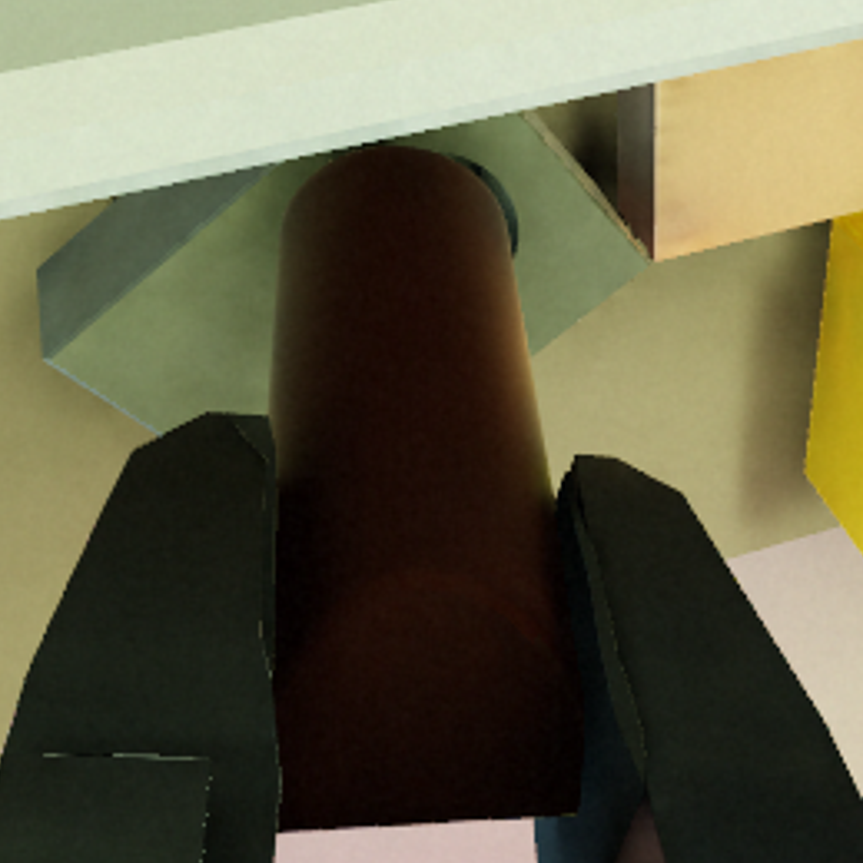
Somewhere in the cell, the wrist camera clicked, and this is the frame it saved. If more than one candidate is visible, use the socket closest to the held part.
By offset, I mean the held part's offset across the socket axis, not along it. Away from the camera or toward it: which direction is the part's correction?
Away from the camera.
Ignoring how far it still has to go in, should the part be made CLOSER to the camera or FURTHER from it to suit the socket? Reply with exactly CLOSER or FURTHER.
FURTHER
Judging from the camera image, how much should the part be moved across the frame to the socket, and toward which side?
1 mm toward the right
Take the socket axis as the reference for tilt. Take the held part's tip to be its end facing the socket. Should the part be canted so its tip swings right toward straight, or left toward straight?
Left
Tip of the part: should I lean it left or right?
Left.
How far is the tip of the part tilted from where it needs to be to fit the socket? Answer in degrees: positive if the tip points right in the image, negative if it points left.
+11°
